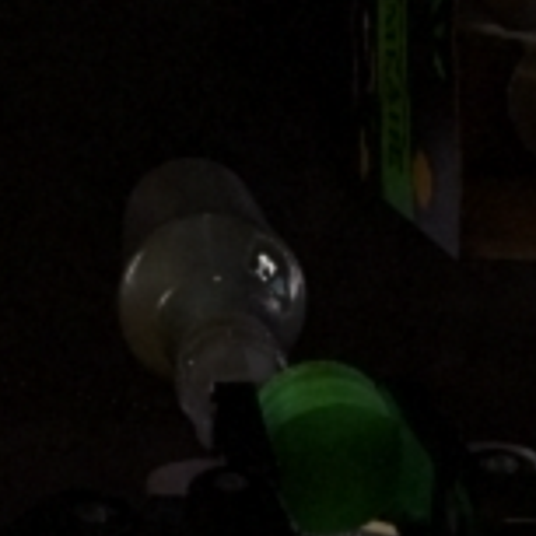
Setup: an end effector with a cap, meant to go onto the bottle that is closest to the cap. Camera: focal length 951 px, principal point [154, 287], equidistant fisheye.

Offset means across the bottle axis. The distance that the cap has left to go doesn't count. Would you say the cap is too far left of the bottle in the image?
No

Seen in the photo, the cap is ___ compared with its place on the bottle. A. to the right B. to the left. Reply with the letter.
A

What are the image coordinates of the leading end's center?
[315, 425]

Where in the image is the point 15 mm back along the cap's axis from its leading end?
[331, 465]

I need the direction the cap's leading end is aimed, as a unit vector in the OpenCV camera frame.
[-0.02, -0.31, 0.95]

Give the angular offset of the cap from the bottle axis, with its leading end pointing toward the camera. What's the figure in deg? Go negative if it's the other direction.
0

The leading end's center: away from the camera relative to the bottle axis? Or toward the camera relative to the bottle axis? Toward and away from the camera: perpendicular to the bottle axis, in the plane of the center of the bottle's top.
toward

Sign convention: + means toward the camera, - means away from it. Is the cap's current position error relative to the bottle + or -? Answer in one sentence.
The error is +.

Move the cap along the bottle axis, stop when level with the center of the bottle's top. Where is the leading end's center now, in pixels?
[295, 376]

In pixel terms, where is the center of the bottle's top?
[241, 415]

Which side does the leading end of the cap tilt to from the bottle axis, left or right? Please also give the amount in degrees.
0°

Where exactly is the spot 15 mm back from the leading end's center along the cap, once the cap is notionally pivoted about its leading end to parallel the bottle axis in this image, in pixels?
[332, 466]
